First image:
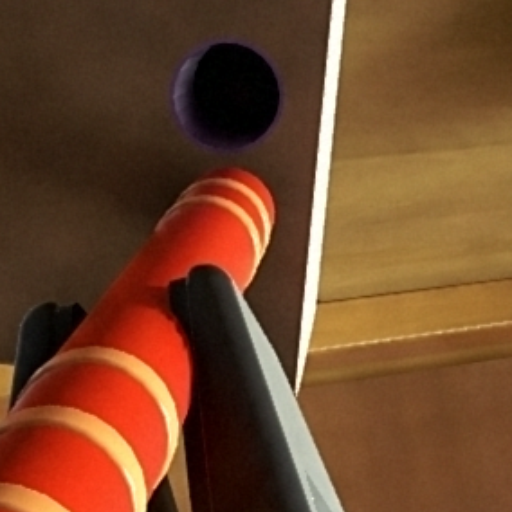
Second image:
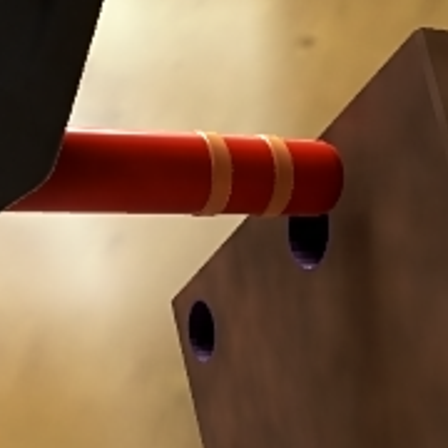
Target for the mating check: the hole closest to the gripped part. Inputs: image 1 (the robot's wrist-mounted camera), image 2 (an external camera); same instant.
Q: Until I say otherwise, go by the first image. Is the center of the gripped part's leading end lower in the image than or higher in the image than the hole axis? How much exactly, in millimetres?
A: lower, 8.8 mm
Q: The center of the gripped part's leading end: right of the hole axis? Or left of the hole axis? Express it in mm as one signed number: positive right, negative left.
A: +0.6
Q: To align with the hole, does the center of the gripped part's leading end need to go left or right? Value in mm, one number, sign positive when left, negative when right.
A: +0.6
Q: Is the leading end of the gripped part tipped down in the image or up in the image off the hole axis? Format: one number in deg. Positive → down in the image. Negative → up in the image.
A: -3
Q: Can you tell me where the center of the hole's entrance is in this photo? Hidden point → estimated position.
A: [226, 96]
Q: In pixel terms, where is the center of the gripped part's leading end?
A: [230, 209]
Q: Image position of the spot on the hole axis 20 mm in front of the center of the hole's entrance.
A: [195, 119]
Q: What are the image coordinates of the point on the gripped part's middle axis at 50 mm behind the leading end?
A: [102, 416]
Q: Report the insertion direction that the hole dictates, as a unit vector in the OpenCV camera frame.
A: [0.10, -0.18, 0.98]
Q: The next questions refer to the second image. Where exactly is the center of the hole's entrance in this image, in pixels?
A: [307, 229]
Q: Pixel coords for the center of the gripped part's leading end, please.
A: [329, 179]
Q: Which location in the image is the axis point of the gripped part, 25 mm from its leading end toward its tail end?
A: [100, 171]
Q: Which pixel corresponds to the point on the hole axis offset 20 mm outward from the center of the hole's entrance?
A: [139, 230]
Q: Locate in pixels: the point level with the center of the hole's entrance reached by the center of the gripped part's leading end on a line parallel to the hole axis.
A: [345, 179]
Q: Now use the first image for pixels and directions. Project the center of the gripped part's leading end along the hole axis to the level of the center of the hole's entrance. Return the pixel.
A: [233, 205]
